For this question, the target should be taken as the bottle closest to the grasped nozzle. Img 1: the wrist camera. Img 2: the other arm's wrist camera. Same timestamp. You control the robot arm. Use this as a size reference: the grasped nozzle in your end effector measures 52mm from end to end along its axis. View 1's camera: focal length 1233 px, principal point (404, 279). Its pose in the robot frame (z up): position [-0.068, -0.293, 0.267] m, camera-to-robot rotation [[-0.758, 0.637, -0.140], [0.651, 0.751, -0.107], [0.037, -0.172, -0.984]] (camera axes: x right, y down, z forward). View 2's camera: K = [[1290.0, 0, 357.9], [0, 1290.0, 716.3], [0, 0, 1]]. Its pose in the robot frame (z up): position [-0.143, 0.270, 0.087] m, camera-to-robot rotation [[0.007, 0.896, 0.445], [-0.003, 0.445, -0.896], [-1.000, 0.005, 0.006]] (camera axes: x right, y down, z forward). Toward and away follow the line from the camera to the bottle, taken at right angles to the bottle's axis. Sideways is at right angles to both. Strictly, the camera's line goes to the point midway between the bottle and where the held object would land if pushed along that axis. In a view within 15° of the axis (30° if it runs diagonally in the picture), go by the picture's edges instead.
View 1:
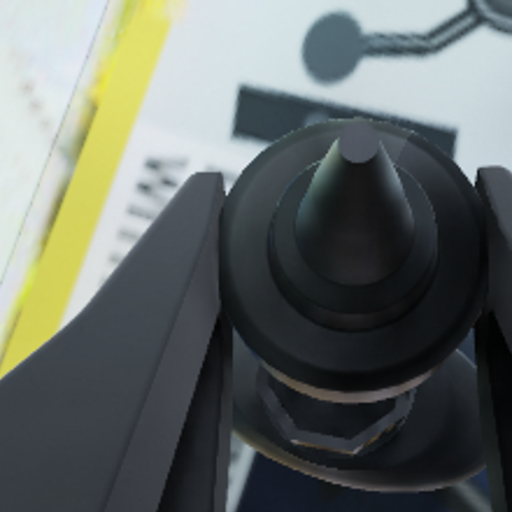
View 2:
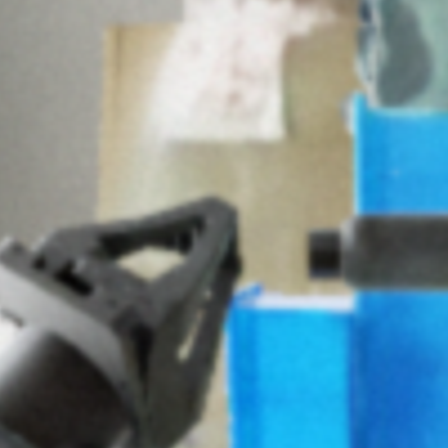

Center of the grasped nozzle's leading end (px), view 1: (352, 278)
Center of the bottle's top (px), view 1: (336, 369)
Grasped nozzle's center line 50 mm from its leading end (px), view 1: (358, 151)
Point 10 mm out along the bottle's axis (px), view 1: (334, 361)
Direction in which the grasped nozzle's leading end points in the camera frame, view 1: [-0.05, 0.16, 0.99]
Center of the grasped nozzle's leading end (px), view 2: (236, 239)
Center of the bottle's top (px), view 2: (308, 254)
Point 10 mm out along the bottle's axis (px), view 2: (284, 254)
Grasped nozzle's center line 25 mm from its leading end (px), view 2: (178, 239)
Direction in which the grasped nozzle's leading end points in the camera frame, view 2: [1.00, -0.01, 0.01]
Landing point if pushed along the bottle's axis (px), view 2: (307, 238)
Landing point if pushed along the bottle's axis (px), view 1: (353, 319)
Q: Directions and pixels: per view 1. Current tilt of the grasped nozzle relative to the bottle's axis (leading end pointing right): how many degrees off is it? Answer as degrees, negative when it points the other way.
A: -1
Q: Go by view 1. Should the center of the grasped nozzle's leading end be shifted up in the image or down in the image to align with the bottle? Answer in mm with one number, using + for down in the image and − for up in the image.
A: 6.5
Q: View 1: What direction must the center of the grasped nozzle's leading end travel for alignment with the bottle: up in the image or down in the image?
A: Down
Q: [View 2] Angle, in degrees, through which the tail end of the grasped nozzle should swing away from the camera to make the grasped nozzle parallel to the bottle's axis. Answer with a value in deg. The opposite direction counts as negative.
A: 1
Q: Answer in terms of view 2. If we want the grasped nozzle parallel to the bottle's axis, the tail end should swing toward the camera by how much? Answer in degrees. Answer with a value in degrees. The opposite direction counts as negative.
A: -1
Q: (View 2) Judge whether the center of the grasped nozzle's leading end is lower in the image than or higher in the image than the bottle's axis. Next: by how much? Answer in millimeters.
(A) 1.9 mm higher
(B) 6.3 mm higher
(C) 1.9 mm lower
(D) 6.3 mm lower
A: B
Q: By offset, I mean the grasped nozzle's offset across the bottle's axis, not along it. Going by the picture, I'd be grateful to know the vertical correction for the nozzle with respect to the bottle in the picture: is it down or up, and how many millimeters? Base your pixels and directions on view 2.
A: Down, 6.3 mm
